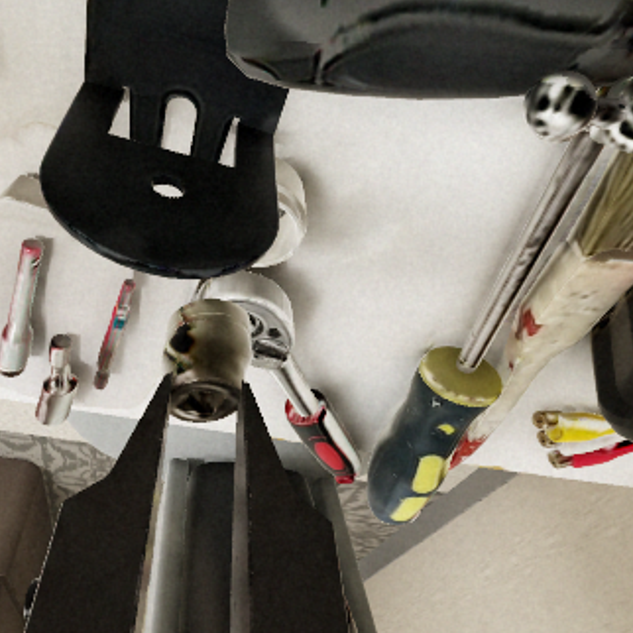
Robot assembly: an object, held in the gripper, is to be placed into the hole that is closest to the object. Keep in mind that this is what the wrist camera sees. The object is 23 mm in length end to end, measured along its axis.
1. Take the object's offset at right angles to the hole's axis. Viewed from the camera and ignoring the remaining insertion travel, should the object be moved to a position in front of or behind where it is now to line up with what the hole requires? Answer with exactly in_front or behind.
in_front
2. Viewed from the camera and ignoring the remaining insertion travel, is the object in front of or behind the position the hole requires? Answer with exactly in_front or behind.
behind
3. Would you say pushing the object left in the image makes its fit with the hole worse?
Yes
